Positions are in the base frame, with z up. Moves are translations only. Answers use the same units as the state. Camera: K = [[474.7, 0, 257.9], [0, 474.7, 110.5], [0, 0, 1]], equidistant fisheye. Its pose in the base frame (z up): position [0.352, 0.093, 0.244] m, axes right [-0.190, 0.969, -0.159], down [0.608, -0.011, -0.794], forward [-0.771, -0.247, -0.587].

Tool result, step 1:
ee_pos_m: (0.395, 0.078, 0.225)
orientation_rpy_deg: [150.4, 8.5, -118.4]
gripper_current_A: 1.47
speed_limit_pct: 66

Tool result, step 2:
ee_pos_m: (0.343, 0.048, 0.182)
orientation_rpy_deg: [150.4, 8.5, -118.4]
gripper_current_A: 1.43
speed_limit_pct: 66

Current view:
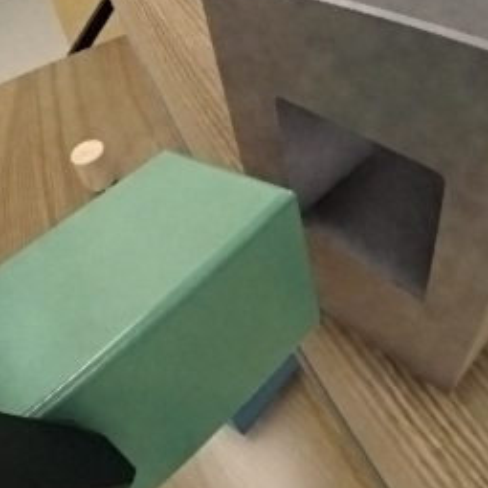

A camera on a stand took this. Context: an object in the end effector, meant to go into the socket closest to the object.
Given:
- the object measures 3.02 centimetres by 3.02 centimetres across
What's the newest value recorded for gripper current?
1.43 A

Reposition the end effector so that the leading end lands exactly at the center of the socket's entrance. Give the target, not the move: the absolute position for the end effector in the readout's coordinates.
(0.339, 0.067, 0.186)

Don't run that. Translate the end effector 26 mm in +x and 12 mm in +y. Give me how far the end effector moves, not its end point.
(0.026, 0.012, 0.000)
